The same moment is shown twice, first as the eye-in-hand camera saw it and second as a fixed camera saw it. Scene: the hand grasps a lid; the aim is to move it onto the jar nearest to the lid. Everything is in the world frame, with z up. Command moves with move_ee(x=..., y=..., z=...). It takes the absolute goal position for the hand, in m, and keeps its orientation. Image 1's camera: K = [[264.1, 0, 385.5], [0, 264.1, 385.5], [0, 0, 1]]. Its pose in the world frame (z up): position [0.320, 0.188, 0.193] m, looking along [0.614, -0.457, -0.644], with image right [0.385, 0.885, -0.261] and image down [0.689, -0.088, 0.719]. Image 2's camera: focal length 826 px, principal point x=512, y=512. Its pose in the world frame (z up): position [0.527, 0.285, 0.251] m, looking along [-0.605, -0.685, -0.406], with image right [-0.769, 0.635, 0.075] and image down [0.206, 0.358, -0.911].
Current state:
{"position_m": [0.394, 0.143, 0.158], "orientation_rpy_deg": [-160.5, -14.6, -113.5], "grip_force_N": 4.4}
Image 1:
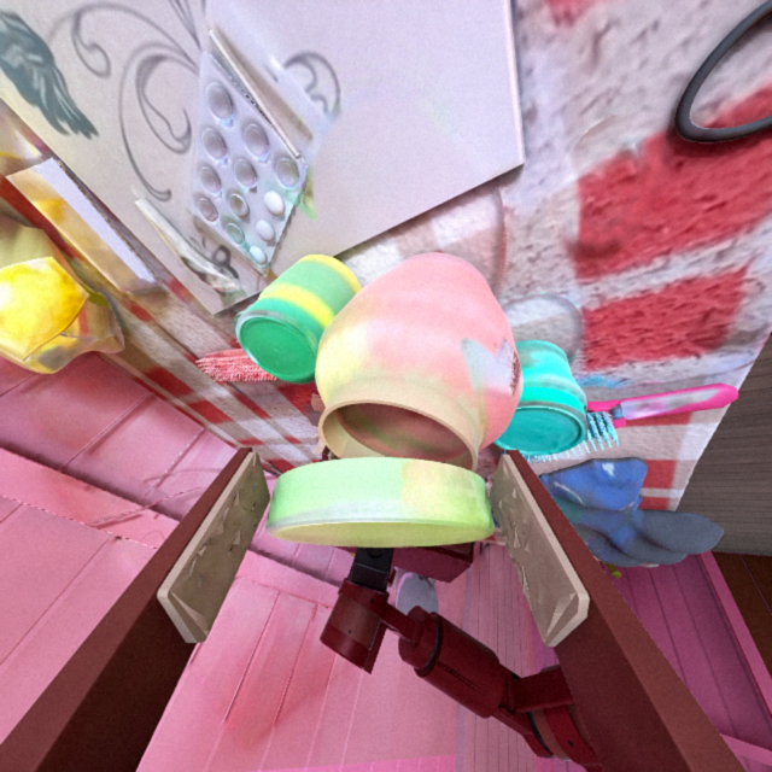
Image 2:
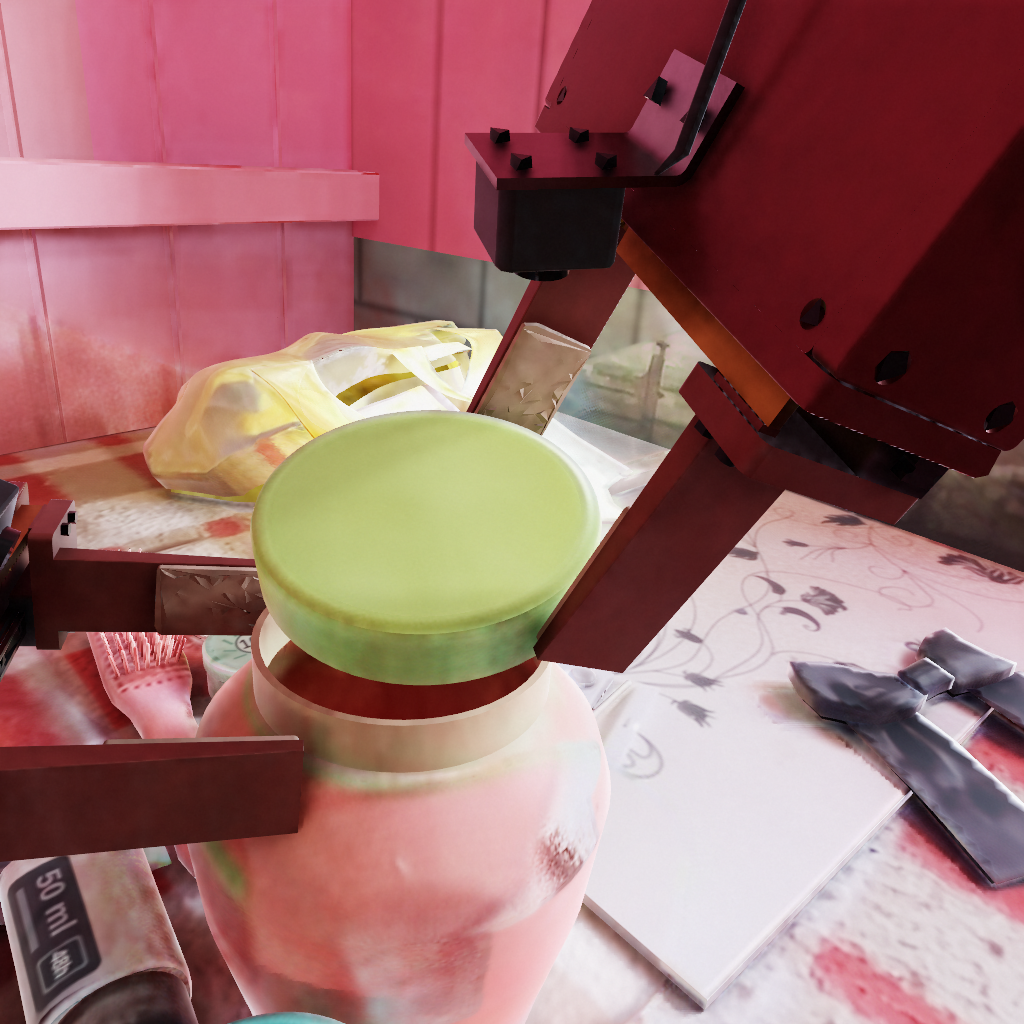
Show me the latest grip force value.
4.4 N
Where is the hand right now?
[0.394, 0.143, 0.158]
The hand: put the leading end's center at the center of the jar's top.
move_ee(x=0.399, y=0.141, z=0.135)
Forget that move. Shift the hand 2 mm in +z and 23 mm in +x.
move_ee(x=0.417, y=0.143, z=0.160)
